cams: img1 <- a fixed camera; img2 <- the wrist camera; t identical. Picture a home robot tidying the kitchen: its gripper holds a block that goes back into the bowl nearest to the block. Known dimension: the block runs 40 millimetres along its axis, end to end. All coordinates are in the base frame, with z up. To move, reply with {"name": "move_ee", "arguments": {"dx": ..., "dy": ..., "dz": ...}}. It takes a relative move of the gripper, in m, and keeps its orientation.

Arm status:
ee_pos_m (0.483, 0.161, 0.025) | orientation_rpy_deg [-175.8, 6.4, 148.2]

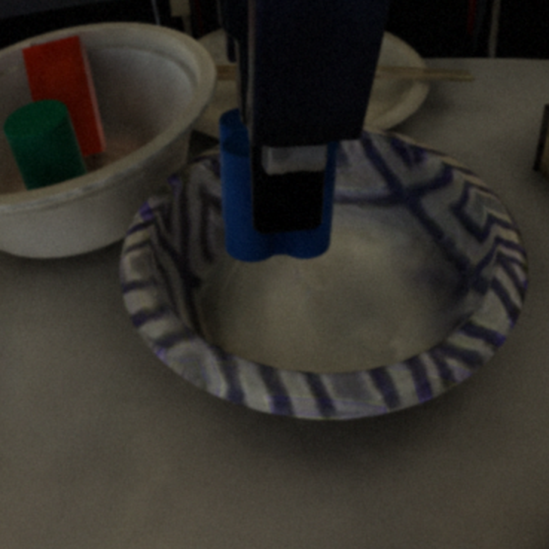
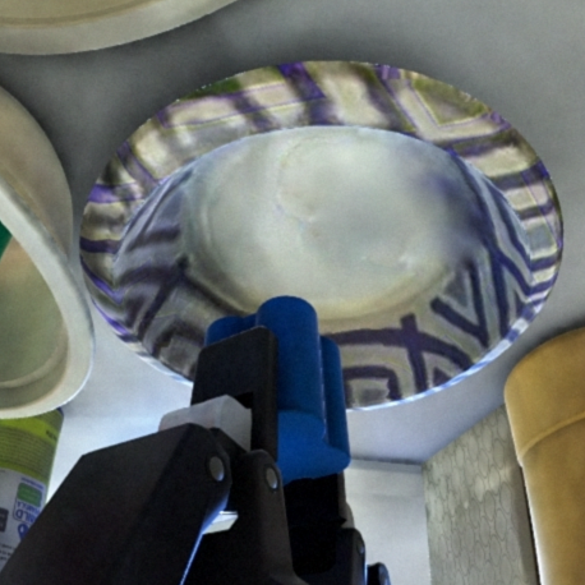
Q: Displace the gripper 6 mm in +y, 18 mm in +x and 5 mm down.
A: {"name": "move_ee", "arguments": {"dx": 0.018, "dy": 0.006, "dz": -0.005}}
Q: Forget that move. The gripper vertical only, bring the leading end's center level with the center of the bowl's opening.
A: {"name": "move_ee", "arguments": {"dx": 0.000, "dy": 0.000, "dz": -0.005}}
